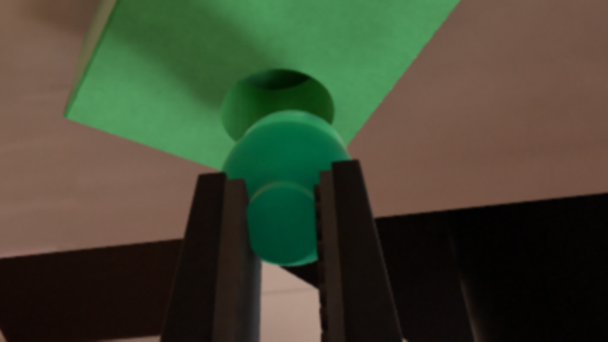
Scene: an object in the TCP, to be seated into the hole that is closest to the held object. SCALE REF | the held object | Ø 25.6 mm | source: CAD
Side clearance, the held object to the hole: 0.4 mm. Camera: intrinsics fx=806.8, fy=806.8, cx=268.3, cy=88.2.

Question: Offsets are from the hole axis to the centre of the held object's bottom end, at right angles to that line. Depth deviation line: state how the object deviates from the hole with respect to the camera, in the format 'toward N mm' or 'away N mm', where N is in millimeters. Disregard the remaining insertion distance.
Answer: toward 5.3 mm

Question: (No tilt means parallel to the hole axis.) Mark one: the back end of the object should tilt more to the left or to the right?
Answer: right

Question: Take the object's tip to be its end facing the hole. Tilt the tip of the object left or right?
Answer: Left

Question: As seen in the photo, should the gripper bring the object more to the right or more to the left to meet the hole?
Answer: It should bring it more to the left.

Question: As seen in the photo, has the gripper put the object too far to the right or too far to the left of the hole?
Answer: It has put it too far to the right.

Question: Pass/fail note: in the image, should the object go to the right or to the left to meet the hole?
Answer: To the left

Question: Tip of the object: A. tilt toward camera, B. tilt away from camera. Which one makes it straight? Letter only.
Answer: A

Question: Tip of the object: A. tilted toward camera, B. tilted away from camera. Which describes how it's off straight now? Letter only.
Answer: B
